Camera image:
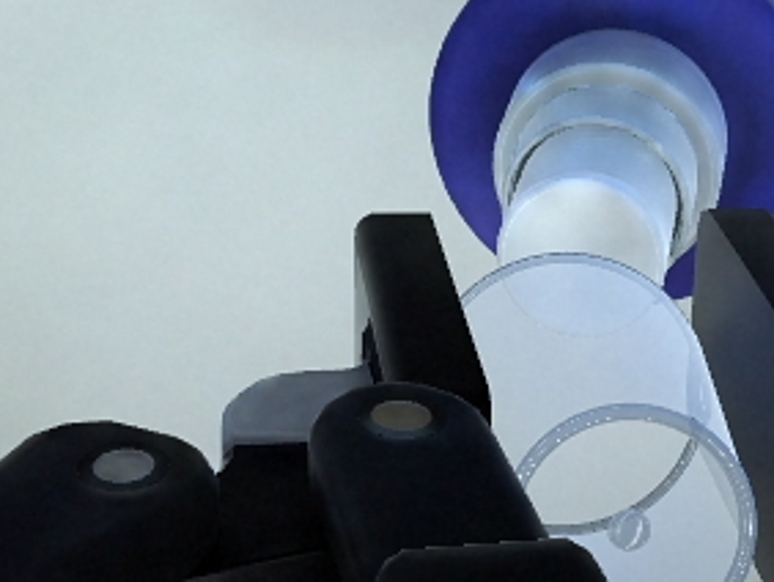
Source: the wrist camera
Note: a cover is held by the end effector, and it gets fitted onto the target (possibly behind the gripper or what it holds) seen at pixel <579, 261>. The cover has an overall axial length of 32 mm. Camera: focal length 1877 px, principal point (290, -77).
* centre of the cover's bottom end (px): (563, 392)
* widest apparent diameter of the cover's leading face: 289 px
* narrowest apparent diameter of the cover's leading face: 280 px
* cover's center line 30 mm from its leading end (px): (625, 522)
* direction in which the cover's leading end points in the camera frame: [-0.01, -0.07, 1.00]
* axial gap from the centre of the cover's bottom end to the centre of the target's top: 28.3 mm
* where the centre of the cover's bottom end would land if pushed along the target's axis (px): (591, 280)

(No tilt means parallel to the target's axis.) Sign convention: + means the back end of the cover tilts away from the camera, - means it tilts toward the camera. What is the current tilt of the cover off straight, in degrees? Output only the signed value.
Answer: -10

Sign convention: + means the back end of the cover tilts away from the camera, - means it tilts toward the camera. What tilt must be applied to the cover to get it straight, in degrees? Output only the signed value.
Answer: +10

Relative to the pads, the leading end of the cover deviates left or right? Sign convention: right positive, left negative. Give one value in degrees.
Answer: +2

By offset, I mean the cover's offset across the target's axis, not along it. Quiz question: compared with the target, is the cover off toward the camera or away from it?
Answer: Away from it

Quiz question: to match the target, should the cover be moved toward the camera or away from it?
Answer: Toward it

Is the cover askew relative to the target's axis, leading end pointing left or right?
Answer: left

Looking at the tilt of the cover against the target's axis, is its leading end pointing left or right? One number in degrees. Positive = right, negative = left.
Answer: -13
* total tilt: 16°
